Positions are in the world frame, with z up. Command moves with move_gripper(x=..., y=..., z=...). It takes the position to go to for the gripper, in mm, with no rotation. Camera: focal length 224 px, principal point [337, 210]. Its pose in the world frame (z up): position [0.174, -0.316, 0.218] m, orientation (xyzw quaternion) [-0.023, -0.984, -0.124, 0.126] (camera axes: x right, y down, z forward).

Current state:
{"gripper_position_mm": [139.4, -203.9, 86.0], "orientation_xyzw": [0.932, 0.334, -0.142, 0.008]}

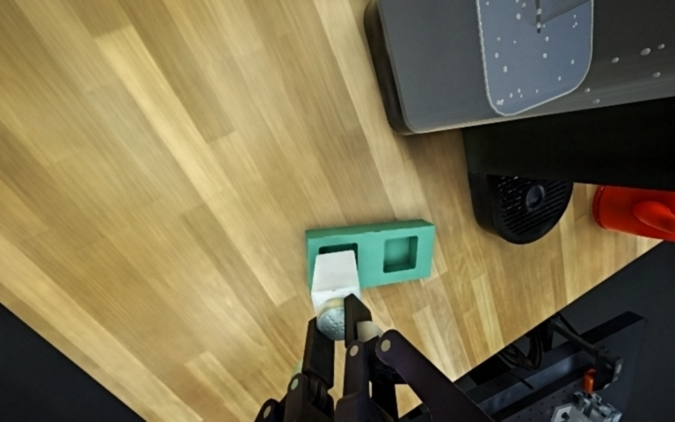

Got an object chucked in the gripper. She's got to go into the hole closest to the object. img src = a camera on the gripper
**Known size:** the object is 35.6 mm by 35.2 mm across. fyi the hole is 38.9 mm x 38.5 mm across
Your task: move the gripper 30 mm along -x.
move_gripper(x=109.4, y=-203.9, z=86.0)

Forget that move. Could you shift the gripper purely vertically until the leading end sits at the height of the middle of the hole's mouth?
move_gripper(x=139.4, y=-203.9, z=79.2)
